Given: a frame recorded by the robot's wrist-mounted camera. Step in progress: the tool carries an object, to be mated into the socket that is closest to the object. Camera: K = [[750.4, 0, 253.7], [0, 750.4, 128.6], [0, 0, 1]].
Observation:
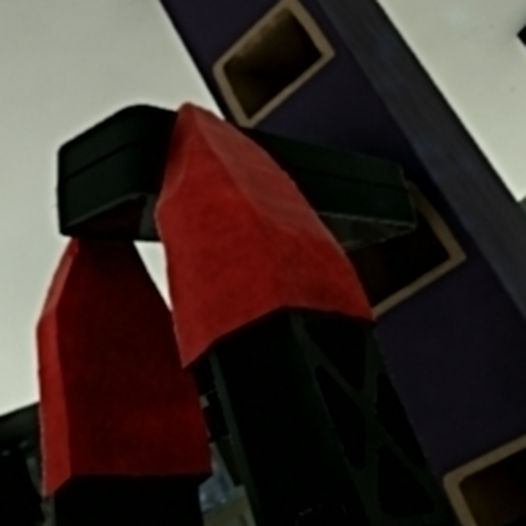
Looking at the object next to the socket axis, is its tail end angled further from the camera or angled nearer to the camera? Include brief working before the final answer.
Leading end at (372, 210)
50 mm back along its center line: (240, 191)
If it were straight, that would be at (263, 217)
The difference has a component of 21.8 px further from the camera
At about 3.9 px/mm, that's 21.8 / 3.9 = 5.6 mm
Its tail end leans asin(5.6 / 50) = 6° that way, so its leading end points nearer to the camera
Answer: further
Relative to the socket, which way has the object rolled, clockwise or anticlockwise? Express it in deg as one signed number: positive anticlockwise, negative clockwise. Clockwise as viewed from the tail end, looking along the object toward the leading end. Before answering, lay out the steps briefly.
Across its leading end, its midline runs from (365, 179) to (379, 241)
Matched to the socket, that would run from (358, 183) to (386, 237)
So it's rolled about 16° clockwise
Answer: -16
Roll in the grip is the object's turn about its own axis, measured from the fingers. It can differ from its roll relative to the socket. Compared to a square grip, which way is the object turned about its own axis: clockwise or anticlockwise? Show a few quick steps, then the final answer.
Across its leading end, its midline runs from (365, 179) to (379, 241)
Square in the fingers, that would run from (358, 183) to (387, 237)
So it's rolled about 17° clockwise
Answer: clockwise
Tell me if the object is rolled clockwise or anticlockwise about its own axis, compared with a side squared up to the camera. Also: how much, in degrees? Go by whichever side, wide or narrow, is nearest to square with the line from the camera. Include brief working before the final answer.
Across its leading end, its midline runs from (365, 179) to (379, 241)
Square to the camera, that would run from (376, 178) to (368, 242)
So it's rolled about 24° anticlockwise
Answer: 24° anticlockwise
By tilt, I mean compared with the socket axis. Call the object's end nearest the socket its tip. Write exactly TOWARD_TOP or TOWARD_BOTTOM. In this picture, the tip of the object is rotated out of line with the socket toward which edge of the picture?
TOWARD_BOTTOM
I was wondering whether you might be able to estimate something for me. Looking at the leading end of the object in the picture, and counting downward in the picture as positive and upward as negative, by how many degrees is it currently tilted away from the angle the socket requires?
+7°
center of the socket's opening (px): (382, 254)
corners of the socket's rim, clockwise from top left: (321, 251), (407, 189), (450, 257), (358, 316)
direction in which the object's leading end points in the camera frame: [0.67, 0.16, 0.72]
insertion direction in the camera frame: [0.58, 0.06, 0.81]
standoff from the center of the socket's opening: 4.2 mm
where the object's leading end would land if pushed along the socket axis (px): (379, 209)
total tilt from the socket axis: 10°
